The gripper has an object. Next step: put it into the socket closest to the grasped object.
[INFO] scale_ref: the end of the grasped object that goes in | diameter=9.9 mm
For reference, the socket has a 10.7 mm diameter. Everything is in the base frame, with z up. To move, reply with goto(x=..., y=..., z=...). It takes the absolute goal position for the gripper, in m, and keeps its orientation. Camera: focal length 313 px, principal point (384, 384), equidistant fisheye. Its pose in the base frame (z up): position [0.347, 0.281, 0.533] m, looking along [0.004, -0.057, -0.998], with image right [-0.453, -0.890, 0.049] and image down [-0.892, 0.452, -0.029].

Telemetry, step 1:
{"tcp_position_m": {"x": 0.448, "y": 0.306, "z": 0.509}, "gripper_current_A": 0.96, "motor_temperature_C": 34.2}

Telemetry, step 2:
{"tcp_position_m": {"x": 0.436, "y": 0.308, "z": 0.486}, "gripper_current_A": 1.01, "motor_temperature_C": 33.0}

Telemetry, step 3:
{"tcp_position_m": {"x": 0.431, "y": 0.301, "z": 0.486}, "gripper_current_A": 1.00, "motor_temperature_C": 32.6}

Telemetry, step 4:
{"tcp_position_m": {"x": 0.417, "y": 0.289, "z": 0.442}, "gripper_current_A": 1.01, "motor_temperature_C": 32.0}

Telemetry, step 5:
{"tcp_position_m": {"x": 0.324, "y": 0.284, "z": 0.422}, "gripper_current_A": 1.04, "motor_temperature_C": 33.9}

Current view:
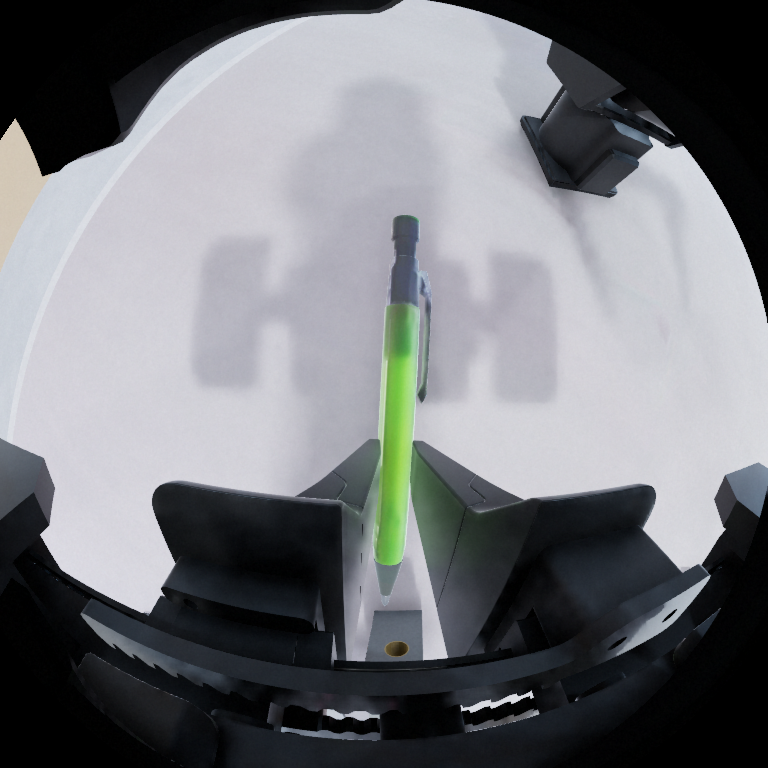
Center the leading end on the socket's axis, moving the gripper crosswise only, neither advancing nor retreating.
goto(x=0.322, y=0.280, z=0.419)

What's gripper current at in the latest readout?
1.04 A
